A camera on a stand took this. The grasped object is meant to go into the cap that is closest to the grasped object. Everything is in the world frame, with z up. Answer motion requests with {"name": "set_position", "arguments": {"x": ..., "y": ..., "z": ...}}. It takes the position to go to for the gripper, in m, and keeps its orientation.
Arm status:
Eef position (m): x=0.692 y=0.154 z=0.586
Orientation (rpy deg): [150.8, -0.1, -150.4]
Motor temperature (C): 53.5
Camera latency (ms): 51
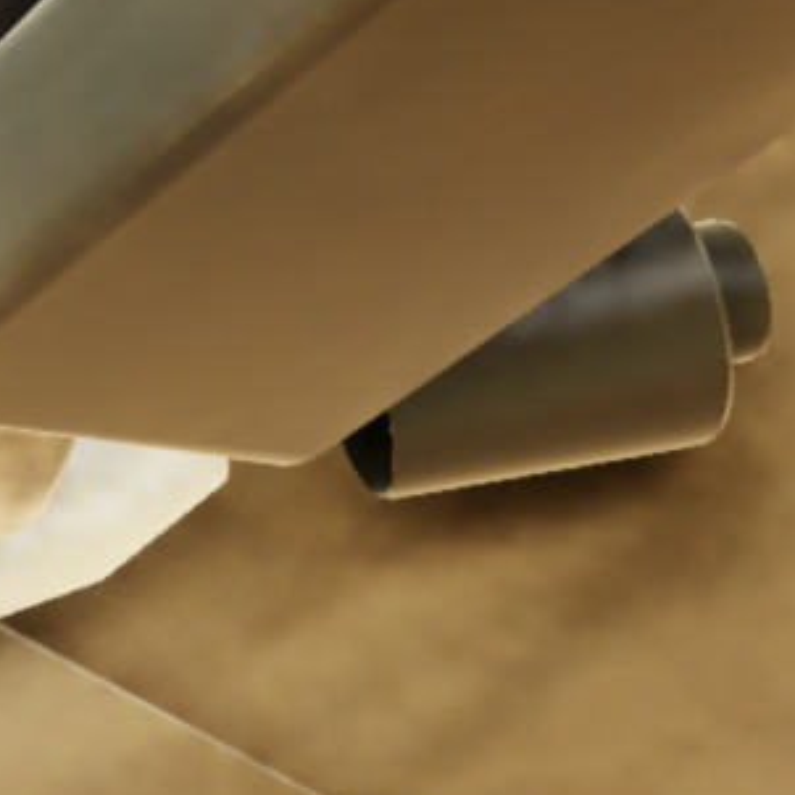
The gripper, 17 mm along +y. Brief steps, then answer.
Now at x=0.692 y=0.154 z=0.586
Move by x=0.000 y=0.017 z=0.000
x: 0.692 + 0.000 = 0.692
y: 0.154 + 0.017 = 0.171
z: 0.586 + 0.000 = 0.586
Final answer: {"name": "set_position", "arguments": {"x": 0.692, "y": 0.171, "z": 0.586}}

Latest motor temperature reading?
53.5 C
